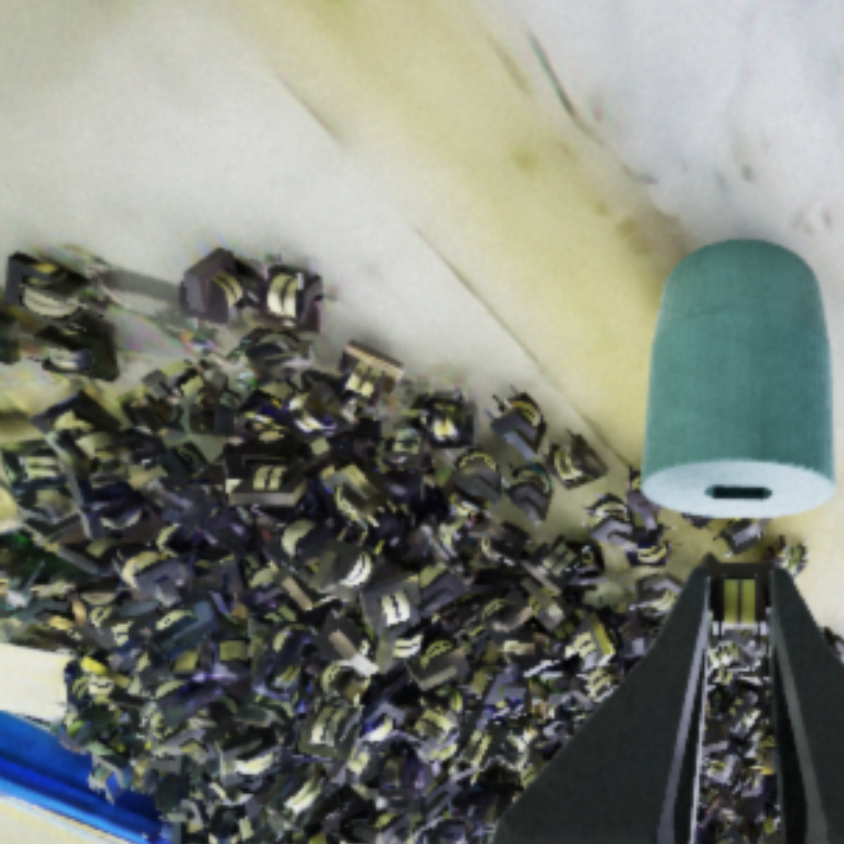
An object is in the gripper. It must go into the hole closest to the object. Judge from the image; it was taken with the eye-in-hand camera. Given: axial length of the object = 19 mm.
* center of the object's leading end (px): (740, 565)
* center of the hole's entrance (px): (738, 493)
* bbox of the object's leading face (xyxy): [706, 562, 774, 567]
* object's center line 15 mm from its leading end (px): (739, 631)
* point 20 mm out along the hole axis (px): (736, 579)
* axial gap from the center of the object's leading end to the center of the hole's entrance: 16 mm
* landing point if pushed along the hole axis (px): (741, 495)
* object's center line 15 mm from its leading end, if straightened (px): (738, 633)
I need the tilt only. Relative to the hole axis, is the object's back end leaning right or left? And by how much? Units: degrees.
0°
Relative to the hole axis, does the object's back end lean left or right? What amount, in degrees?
0°
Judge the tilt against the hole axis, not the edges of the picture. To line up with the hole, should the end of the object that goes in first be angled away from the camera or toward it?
toward
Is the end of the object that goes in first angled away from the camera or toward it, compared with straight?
away
